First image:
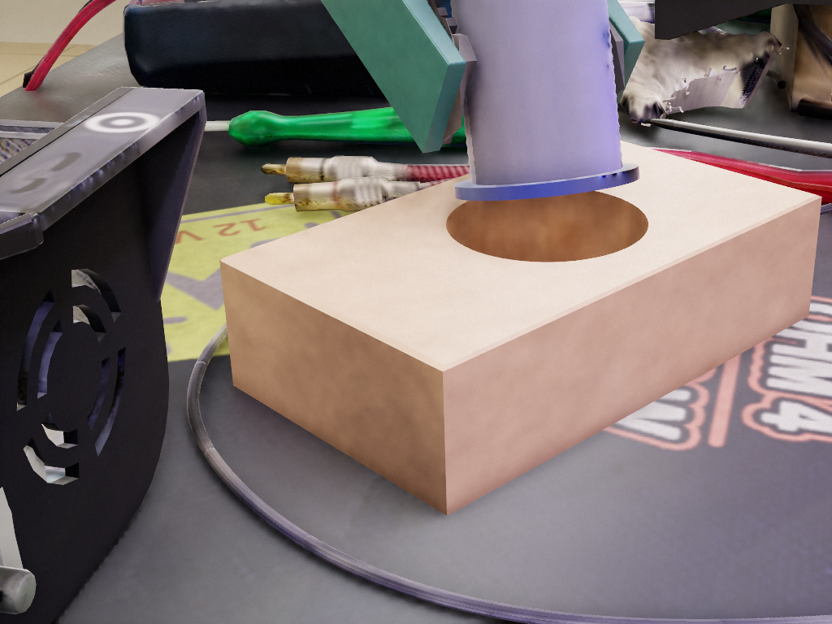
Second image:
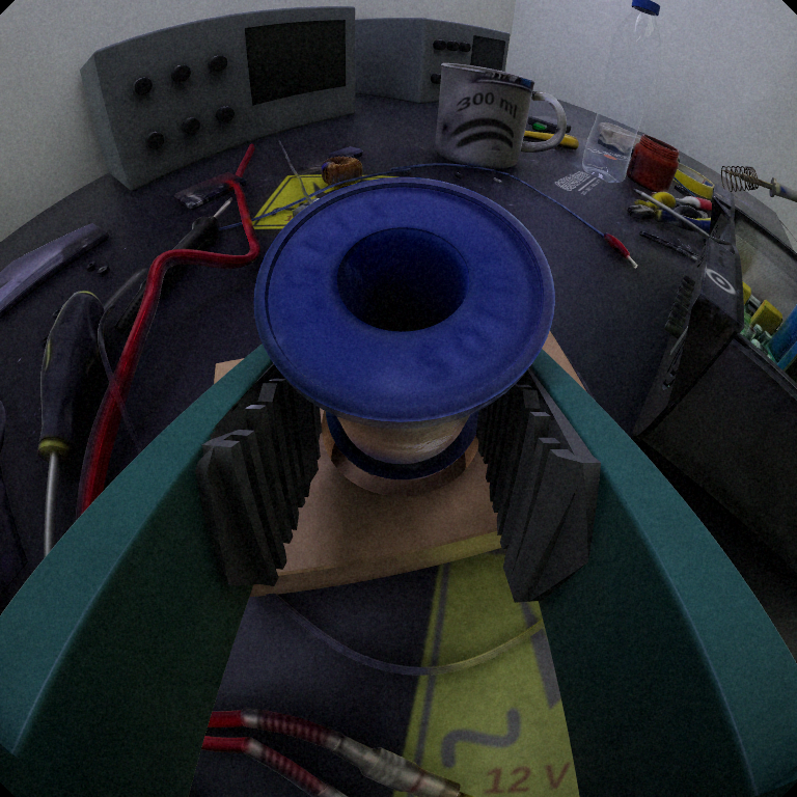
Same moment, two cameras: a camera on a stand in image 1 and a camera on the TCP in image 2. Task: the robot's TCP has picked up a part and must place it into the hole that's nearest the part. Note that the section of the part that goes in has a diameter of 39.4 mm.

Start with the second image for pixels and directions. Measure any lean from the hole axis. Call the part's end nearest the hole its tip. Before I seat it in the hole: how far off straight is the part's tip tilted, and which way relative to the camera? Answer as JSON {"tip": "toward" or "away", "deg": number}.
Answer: {"tip": "away", "deg": 15}
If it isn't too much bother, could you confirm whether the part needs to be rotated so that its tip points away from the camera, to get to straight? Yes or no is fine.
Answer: No
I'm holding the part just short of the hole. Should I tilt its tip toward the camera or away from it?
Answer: Toward the camera.
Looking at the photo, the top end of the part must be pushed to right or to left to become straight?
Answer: right
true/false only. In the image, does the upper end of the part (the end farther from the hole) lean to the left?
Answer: true
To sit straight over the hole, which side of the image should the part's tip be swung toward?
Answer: Left
